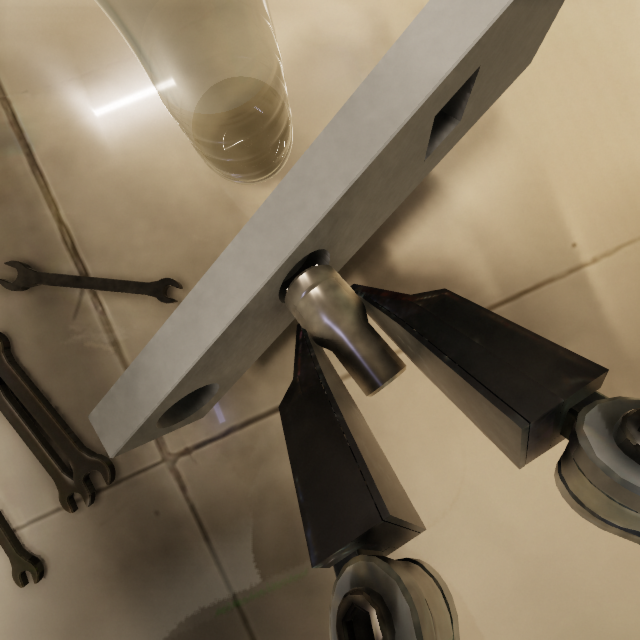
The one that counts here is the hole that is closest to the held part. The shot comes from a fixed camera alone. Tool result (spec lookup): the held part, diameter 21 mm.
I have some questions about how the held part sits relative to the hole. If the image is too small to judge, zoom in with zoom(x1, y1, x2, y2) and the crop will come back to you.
zoom(220, 250, 420, 450)
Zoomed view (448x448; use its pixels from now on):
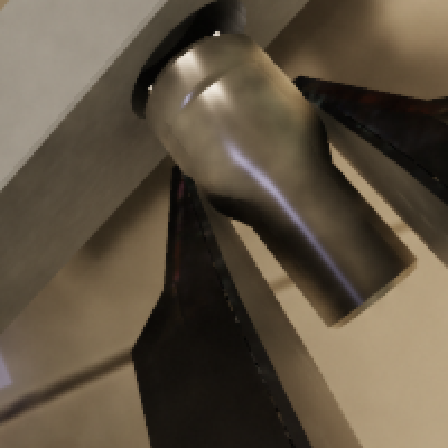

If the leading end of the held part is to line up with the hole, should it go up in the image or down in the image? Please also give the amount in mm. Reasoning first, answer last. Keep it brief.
Leading end at [195, 77], hole at [191, 62]
Gap along the axis ≈ 1.7 mm
Pushed straight in, it lands at [188, 70]
Its miss has a component of 7.4 px down in the image
Scale that way ≈ 6.35 px/mm
Offset = 7.4 / 6.35 = 1.2 mm
Final answer: up, 1.2 mm

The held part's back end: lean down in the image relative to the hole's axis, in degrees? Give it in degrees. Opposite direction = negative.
6

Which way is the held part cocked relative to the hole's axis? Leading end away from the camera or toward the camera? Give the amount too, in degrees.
away, 7°
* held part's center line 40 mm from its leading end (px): [366, 285]
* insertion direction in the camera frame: [-0.68, -0.69, 0.24]
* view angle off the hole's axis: 66°
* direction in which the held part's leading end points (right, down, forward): [-0.58, -0.74, 0.34]
